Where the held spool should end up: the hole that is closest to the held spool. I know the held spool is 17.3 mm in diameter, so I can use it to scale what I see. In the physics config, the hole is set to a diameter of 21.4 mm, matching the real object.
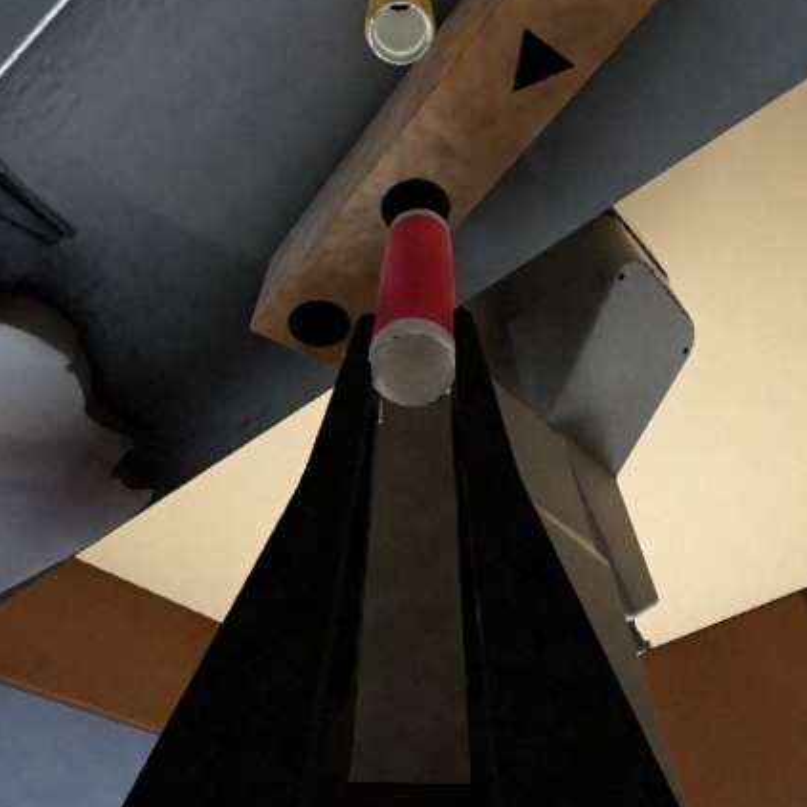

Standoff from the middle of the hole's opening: 30.4 mm
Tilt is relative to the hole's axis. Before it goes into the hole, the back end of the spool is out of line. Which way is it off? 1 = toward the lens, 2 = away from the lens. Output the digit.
1
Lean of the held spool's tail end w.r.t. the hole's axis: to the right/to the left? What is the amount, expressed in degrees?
Left, 3°
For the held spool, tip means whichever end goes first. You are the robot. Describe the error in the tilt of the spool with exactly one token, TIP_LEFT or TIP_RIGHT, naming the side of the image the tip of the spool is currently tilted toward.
TIP_RIGHT
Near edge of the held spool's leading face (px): (417, 207)
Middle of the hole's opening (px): (415, 208)
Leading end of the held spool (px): (419, 236)
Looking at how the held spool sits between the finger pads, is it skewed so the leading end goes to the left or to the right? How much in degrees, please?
0°
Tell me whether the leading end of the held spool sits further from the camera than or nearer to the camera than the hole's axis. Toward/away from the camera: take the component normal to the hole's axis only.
Nearer
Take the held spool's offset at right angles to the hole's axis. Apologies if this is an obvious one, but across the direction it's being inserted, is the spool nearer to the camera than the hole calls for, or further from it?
nearer
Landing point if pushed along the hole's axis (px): (415, 181)
